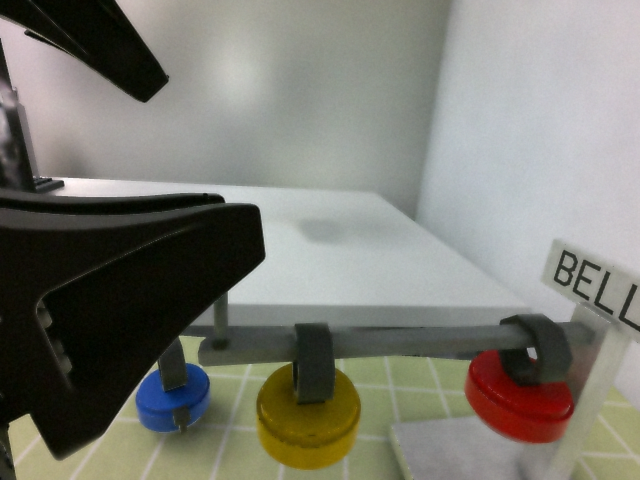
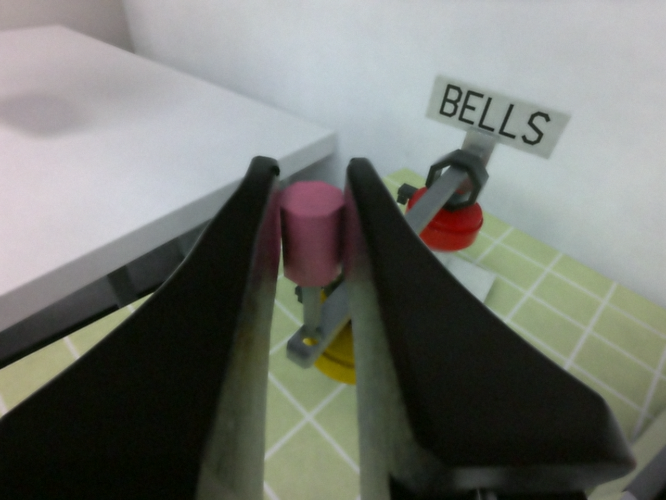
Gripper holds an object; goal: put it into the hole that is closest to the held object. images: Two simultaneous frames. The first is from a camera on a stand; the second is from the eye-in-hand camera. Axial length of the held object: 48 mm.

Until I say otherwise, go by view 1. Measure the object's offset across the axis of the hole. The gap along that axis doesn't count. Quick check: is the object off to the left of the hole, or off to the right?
It's off to the right.
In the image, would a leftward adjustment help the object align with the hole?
Yes
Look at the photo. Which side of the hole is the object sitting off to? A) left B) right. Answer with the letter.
B
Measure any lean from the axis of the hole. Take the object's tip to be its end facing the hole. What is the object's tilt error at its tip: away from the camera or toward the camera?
The tip is off by 5° toward the camera.
